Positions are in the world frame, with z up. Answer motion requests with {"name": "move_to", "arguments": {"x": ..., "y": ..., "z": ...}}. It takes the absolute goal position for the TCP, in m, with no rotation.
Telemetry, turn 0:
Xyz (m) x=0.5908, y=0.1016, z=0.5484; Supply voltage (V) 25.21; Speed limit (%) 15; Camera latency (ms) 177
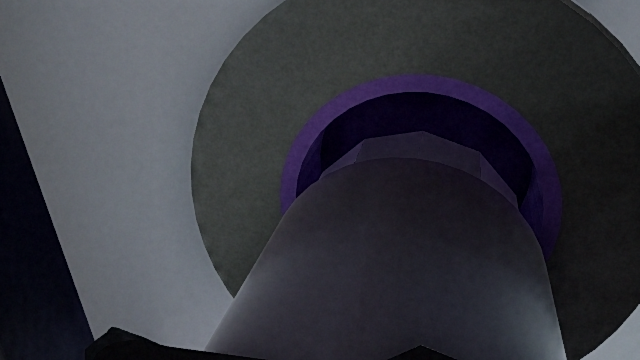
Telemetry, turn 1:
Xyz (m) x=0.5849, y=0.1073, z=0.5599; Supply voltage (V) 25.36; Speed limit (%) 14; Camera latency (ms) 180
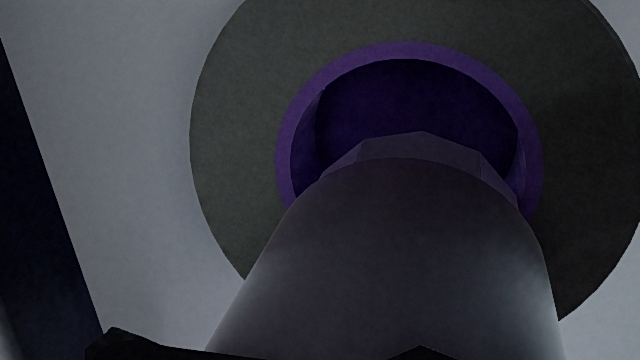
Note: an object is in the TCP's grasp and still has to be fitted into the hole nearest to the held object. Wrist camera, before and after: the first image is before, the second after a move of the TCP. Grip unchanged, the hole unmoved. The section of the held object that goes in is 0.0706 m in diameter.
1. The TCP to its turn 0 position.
{"name": "move_to", "arguments": {"x": 0.5908, "y": 0.1016, "z": 0.5484}}
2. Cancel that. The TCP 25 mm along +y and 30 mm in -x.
{"name": "move_to", "arguments": {"x": 0.5549, "y": 0.1323, "z": 0.5599}}
